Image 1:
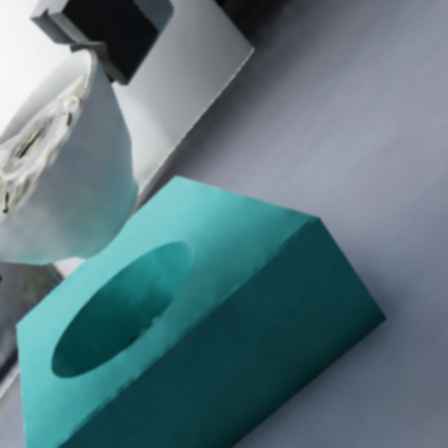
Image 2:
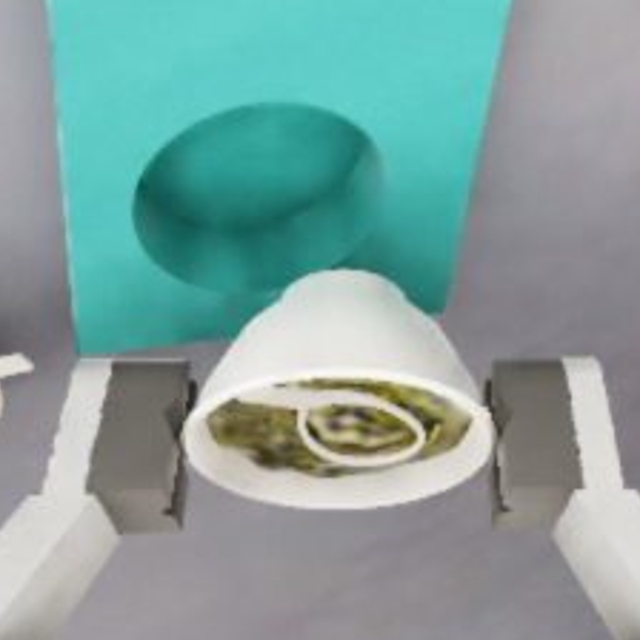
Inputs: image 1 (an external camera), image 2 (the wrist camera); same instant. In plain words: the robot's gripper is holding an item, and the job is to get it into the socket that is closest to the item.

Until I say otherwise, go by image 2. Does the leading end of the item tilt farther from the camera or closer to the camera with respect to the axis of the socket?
closer

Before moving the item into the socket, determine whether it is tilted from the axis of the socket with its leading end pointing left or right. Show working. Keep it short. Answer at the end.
Leading end at (343, 304)
20 mm back along its center line: (340, 436)
If it were straight, that would be at (370, 420)
The difference has a component of 32.9 px left
At about 7.36 px/mm, that's 32.9 / 7.36 = 4.5 mm
Its rear end leans asin(4.5 / 20) = 13° that way, so its leading end points right
So: right

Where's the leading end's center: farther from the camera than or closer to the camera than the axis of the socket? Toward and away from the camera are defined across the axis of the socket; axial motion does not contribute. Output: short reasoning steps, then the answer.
Image 2: leading end at (343, 304), socket at (264, 203)
Image 1: leading end at (105, 218), socket at (118, 307)
Let g be the gap along the axis, d the offset away from image 2's camera, and s the offset to the right in image 2
s ≈ 9.4 mm
In image 2 it looks 17.5 mm out along the axis: 0.69 g + 0.72 d - 0.03 s = 17.5
In image 1 it looks 15.1 mm out along the axis: 0.94 g - 0.32 d + 0.05 s = 15.1
Solving: g = 18.1 mm, d = 7.4 mm
So: farther
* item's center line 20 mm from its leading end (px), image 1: (25, 156)
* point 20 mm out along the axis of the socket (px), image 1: (58, 242)
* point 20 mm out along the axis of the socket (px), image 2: (278, 297)
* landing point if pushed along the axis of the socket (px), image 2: (324, 222)
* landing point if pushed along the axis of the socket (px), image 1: (159, 281)
